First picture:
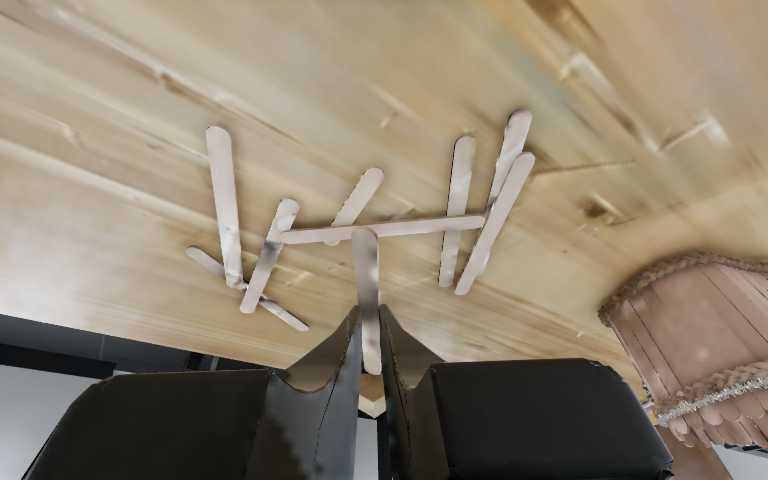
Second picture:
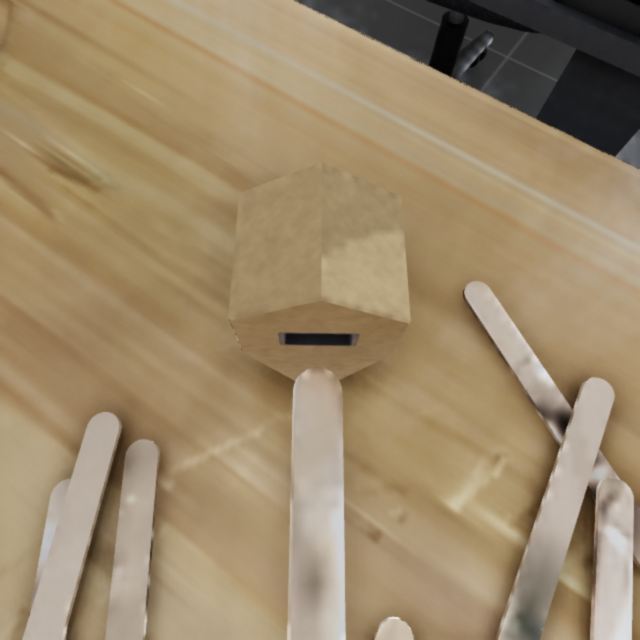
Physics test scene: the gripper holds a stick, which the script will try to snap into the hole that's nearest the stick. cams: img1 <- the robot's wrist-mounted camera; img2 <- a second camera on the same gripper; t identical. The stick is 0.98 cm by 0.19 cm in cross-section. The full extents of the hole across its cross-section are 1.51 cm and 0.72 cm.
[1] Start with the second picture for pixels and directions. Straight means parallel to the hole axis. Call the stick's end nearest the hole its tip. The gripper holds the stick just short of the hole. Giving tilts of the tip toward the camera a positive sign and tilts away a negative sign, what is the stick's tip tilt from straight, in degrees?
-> +3°
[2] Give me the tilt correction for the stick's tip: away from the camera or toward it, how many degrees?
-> Away from the camera, 3°
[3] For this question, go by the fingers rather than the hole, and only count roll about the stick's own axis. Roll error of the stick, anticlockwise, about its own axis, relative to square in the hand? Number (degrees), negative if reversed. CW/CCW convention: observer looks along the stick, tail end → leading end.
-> -19
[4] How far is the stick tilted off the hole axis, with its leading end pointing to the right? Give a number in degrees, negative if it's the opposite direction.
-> 0
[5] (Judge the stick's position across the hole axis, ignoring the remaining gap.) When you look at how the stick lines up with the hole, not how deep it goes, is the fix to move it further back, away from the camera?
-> Yes
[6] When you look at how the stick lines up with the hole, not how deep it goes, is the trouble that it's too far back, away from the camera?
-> No
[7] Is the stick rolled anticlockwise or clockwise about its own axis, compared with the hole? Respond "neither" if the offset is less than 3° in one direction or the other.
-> clockwise
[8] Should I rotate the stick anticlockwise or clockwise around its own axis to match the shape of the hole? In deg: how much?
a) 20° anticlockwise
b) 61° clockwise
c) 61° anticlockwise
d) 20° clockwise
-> a
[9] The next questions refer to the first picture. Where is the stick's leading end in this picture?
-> [373, 372]
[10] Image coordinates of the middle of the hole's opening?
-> [372, 367]
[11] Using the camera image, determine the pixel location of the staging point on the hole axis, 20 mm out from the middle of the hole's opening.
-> [372, 353]
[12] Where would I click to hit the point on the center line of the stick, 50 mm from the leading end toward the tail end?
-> [370, 327]
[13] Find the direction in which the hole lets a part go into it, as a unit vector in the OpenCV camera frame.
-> [0.00, 0.69, 0.72]
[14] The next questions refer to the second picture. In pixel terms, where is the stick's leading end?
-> [318, 368]
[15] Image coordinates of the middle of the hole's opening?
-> [318, 339]
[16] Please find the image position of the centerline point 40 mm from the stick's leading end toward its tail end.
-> [316, 598]
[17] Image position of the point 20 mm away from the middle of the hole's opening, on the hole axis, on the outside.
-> [317, 432]
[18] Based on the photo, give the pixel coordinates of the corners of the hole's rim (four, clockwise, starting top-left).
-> [283, 333], [354, 334], [351, 345], [284, 344]
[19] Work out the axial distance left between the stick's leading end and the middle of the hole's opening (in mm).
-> 8.5 mm
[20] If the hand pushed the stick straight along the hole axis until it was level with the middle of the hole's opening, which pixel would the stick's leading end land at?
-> [318, 328]
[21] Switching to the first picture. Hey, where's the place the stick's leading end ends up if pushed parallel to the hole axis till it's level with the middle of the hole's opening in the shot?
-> [373, 378]
